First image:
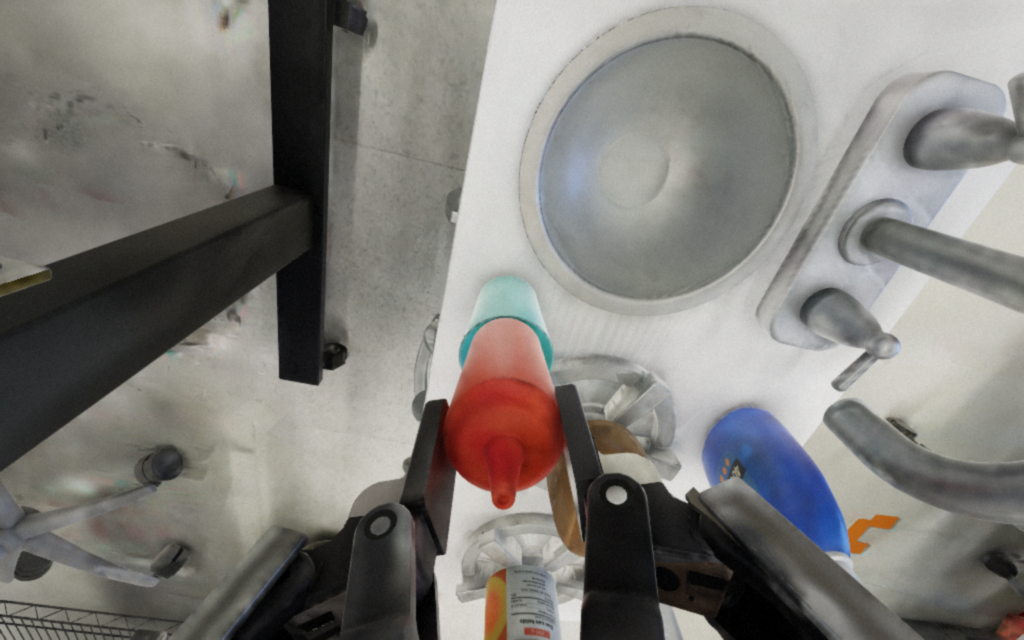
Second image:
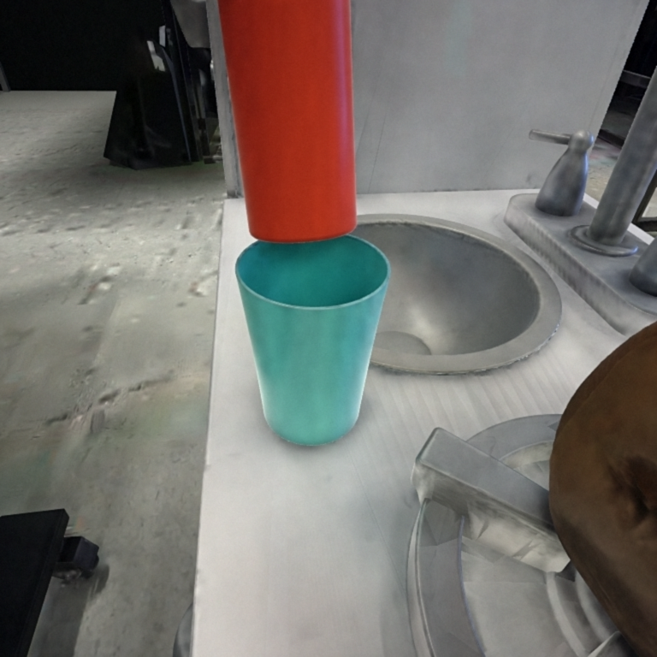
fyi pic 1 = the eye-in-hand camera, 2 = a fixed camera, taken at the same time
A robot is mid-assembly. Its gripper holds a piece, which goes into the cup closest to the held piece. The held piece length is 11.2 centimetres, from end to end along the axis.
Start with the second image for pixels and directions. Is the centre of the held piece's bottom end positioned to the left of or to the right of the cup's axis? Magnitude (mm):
3.2 mm left
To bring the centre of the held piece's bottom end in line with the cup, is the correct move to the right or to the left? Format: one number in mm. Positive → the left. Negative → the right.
-3.2
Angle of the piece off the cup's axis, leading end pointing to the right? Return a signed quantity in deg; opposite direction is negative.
+5
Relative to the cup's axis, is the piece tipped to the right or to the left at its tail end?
left
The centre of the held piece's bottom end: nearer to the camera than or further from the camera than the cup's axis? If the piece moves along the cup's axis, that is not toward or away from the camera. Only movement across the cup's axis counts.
further
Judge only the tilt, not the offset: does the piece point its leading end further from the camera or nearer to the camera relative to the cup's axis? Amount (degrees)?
15° nearer
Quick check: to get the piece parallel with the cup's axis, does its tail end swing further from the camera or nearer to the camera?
nearer
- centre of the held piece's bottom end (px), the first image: (505, 351)
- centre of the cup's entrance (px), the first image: (506, 358)
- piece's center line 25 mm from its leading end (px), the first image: (505, 368)
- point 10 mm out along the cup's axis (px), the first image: (506, 369)
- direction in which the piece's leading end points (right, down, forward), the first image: [-0.01, -0.21, 0.98]
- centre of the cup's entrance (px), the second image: (313, 263)
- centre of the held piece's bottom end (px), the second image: (303, 231)
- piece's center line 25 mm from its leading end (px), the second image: (296, 147)
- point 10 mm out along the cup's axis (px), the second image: (313, 234)
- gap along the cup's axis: 7.1 mm
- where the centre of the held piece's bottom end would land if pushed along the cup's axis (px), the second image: (303, 251)
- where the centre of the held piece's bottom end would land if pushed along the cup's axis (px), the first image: (505, 344)
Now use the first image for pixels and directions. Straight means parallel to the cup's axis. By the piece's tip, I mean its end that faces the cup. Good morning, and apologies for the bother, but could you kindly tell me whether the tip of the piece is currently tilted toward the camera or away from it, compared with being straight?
Away
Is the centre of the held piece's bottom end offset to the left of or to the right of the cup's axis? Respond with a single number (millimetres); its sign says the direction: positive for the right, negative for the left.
-0.4
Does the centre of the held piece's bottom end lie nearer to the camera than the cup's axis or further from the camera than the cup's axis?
nearer
